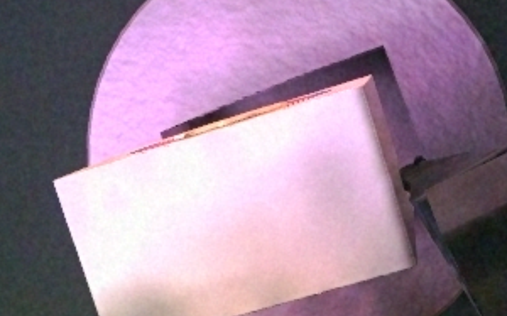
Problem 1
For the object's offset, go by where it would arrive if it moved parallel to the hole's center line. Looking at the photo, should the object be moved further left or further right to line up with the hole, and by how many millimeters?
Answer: Further right, 1 mm
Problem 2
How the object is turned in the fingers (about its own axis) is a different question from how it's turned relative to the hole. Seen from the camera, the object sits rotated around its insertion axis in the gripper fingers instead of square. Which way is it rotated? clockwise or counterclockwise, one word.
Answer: clockwise
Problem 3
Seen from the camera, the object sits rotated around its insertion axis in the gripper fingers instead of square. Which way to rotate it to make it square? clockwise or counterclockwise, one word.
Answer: counterclockwise
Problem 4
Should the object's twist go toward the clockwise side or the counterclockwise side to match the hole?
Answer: counterclockwise
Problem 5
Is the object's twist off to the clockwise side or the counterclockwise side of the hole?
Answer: clockwise
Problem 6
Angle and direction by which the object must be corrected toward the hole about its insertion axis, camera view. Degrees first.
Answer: 4° counterclockwise
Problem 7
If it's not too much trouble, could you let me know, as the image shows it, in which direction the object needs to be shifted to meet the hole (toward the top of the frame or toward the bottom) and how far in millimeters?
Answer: Toward the top of the frame, 1 mm
